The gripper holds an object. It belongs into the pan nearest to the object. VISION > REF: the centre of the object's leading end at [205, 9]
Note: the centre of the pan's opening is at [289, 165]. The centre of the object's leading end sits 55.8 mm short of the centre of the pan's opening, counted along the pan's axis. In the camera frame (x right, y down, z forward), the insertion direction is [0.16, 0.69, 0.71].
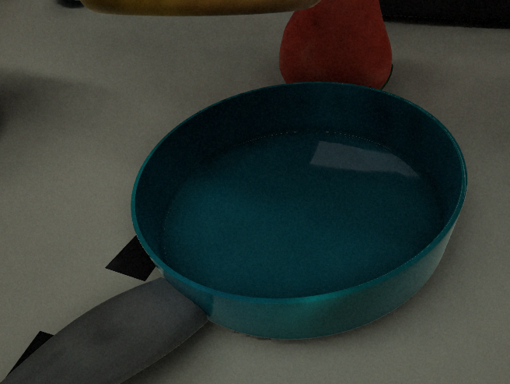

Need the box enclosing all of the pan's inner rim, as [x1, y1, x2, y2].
[135, 83, 461, 296]

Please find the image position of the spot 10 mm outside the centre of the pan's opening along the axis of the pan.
[286, 141]

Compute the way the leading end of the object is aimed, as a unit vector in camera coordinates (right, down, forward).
[0.01, 0.87, 0.50]

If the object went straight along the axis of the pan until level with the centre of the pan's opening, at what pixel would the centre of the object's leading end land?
[243, 173]

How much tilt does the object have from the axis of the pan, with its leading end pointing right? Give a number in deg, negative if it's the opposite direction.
-9

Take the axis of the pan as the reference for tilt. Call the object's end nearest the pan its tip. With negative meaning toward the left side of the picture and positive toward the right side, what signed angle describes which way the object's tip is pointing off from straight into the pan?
-9°

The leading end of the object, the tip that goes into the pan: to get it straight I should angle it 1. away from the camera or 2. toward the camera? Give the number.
1

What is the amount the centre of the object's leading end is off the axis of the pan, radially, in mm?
17
